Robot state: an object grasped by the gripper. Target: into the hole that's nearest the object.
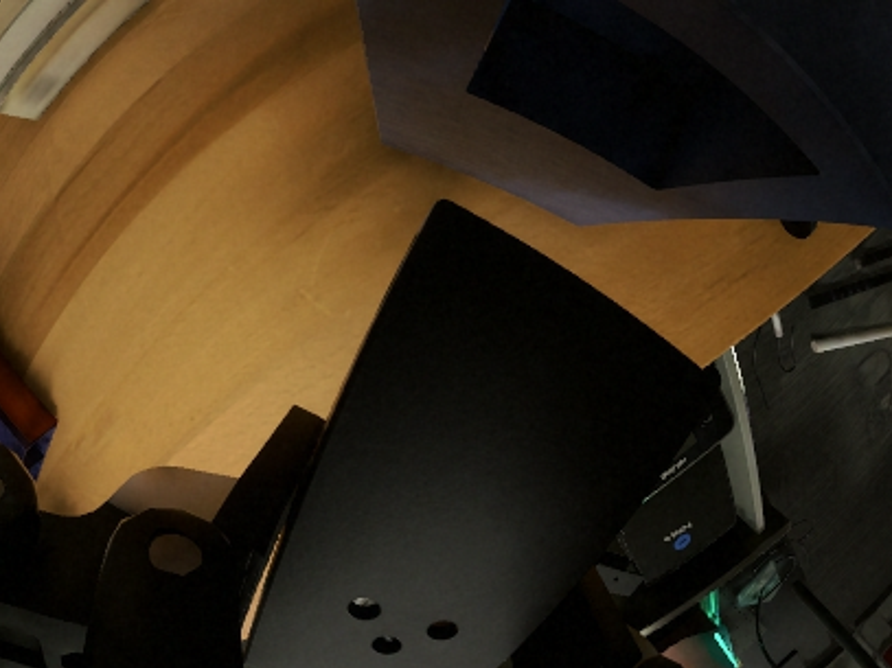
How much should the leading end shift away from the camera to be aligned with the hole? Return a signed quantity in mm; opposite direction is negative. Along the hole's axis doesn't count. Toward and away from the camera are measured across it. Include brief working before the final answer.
Leading end at [552, 279], hole at [620, 109]
Gap along the axis ≈ 34.1 mm
Pushed straight in, it lands at [621, 107]
Its miss has a component of 2.1 px closer to the camera
Scale that way ≈ 2.59 px/mm
Offset = 2.1 / 2.59 = 0.8 mm
Answer: +0.8
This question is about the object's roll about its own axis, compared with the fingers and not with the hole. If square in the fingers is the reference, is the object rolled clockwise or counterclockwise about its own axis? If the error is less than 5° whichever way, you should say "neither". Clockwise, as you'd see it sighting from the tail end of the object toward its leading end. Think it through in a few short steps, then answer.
Across its leading end, its midline runs from [429, 210] to [648, 344]
Square in the fingers, that would run from [429, 210] to [649, 345]
So it's rolled about 1° clockwise
Answer: neither
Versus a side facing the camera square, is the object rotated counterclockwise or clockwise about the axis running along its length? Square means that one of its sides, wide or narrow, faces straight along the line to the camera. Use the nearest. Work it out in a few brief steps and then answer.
Across its leading end, its midline runs from [429, 210] to [648, 344]
Square to the camera, that would run from [433, 216] to [665, 352]
So it's rolled about 19° clockwise
Answer: clockwise
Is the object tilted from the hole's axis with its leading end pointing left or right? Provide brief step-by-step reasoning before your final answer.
Leading end at [552, 279]
50 mm back along its center line: [412, 516]
If it were straight, that would be at [440, 530]
The difference has a component of 31.2 px left
At about 5.18 px/mm, that's 31.2 / 5.18 = 6.0 mm
Its tail end leans asin(6.0 / 50) = 7° that way, so its leading end points right
Answer: right
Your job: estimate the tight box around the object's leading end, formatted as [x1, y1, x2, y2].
[423, 194, 724, 386]
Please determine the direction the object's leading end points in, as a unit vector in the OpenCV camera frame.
[0.47, -0.82, -0.32]
